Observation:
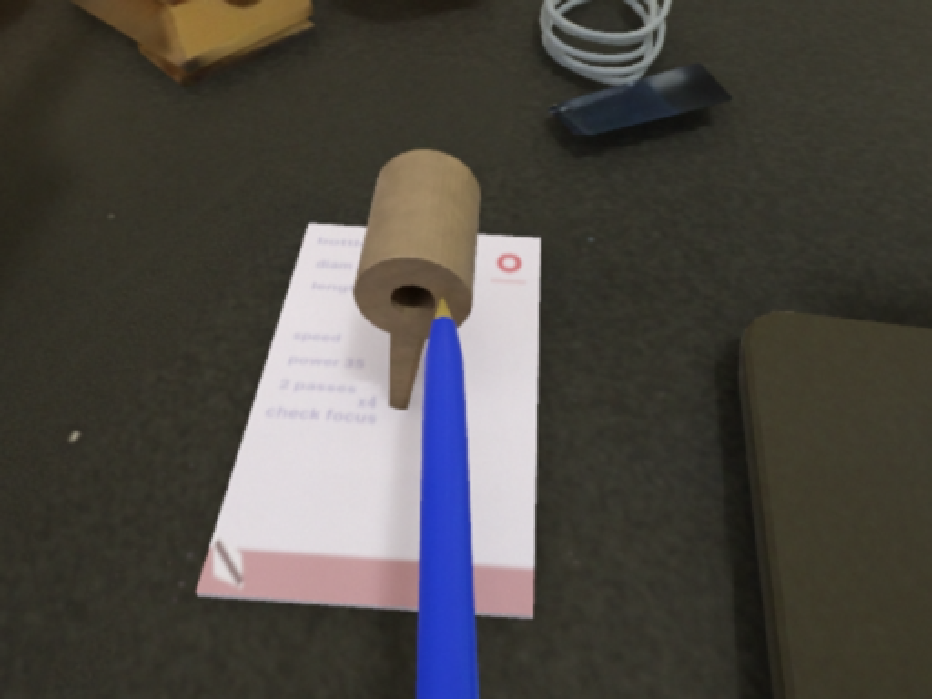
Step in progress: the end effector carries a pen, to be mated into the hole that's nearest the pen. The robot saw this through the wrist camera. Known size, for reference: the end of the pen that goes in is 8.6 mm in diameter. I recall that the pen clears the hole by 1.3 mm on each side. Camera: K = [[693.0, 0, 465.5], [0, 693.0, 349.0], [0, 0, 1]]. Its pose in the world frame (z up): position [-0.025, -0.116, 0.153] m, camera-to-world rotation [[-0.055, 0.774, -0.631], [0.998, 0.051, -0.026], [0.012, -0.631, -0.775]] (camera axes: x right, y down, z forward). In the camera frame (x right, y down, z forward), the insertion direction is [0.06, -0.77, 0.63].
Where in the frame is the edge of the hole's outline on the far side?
(411, 315)
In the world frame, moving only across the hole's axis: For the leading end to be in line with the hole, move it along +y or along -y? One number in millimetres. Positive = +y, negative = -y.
-7
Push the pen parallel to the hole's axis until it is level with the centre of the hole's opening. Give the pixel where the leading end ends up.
(442, 298)
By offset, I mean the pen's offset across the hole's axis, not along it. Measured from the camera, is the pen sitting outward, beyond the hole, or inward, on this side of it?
Inward
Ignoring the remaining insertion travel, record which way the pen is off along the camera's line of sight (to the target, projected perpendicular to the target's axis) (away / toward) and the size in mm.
Toward, 2 mm
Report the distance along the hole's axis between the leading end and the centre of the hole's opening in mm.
0 mm
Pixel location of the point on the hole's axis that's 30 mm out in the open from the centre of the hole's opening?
(398, 401)
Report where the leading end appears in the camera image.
(442, 299)
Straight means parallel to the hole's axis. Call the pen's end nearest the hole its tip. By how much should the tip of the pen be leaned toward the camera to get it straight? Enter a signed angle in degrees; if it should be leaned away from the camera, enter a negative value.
10°
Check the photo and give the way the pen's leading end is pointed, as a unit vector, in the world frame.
[-0.98, -0.08, -0.17]
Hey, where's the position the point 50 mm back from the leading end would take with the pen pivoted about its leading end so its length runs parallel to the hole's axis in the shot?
(422, 483)
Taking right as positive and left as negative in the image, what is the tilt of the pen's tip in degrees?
-4°
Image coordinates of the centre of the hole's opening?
(412, 300)
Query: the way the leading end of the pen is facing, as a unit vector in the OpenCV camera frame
[-0.03, -0.66, 0.75]
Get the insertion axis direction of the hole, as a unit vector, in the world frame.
[-1.00, 0.00, 0.00]
